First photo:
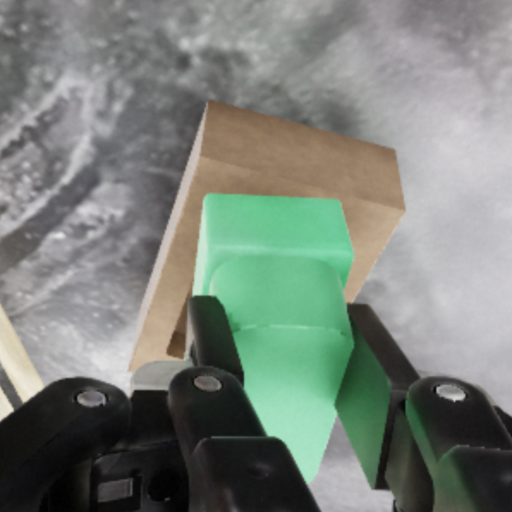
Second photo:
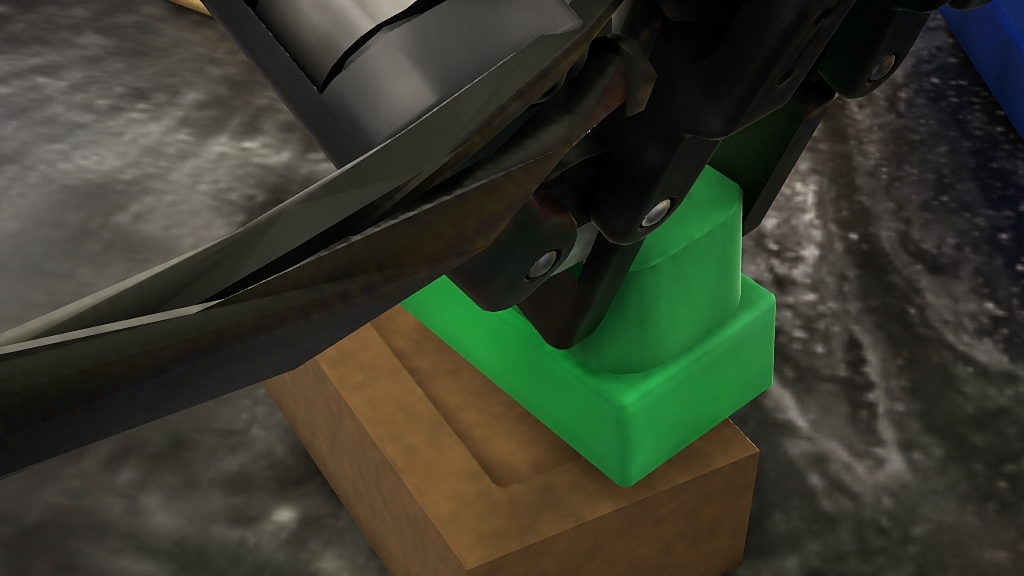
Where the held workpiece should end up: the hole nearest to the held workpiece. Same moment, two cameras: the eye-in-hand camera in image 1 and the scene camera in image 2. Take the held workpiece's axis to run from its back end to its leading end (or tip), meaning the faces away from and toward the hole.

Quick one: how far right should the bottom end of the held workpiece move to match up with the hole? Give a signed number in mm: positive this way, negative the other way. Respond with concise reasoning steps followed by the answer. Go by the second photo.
Leading end at x=563, y=329, hole at x=489, y=339
Gap along the axis ≈ 15.5 mm
Pushed straight in, it lands at x=559, y=400
Its miss has a component of 72.6 px right
Scale that way ≈ 5.92 px/mm
Offset = 72.6 / 5.92 = 12.3 mm
=> -12.3

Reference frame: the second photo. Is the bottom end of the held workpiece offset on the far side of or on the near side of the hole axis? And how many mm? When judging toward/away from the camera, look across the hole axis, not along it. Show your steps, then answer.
The second photo: leading end at x=563, y=329, hole at x=489, y=339
The first photo: leading end at x=254, y=291, hole at x=245, y=300
Let g be the gap along the axis, d the offset away from the second photo's camera, and s the offset to the right in the second photo
s ≈ 12.3 mm
In the second photo it looks 1.9 mm out along the axis: 0.76 g + 0.65 d - 0.02 s = 1.9
In the first photo it looks 2.1 mm across the axis (right is positive): -0.72 d - 0.69 s = 2.1
Solving: g = 15.4 mm, d = -14.7 mm
=> Near side, 14.7 mm

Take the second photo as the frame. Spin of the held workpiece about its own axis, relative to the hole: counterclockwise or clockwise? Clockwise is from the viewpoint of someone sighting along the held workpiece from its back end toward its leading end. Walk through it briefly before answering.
Across its leading end, its midline runs from x=487, y=378 to x=636, y=282
Matched to the hole, that would run from x=477, y=368 to x=646, y=291
So it's rolled about 10° counterclockwise
=> Counterclockwise

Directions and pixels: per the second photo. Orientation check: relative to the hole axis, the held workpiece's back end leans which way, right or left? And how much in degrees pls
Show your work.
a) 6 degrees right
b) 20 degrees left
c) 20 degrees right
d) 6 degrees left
Leading end at x=563, y=329
10 mm back along its center line: x=560, y=283
If it were straight, that would be at x=566, y=280
The difference has a component of 6.3 px left
At about 6.41 px/mm, that's 6.3 / 6.41 = 1.0 mm
Its back end leans asin(1.0 / 10) = 6° that way, so its leading end points right
=> d

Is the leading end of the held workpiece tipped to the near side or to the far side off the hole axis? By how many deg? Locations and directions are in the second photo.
Far side, 4 degrees
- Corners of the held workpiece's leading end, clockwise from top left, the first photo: x=204, y=192, x=341, y=198, x=295, y=372, x=183, y=366
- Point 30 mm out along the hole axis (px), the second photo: x=492, y=198
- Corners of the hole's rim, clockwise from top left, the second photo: x=325, y=265, x=482, y=216, x=671, y=422, x=498, y=489
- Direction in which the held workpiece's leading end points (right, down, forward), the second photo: [0.08, 0.73, 0.68]
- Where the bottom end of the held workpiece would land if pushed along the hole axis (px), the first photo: x=256, y=250

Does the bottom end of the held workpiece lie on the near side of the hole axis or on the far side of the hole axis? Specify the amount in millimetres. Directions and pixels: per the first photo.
Near side, 19.1 mm

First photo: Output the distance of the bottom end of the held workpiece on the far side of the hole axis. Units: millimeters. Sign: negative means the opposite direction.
-19.1

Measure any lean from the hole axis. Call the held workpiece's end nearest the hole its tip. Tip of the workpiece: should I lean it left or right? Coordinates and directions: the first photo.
Right.

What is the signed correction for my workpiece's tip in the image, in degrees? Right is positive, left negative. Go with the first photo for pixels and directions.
7°
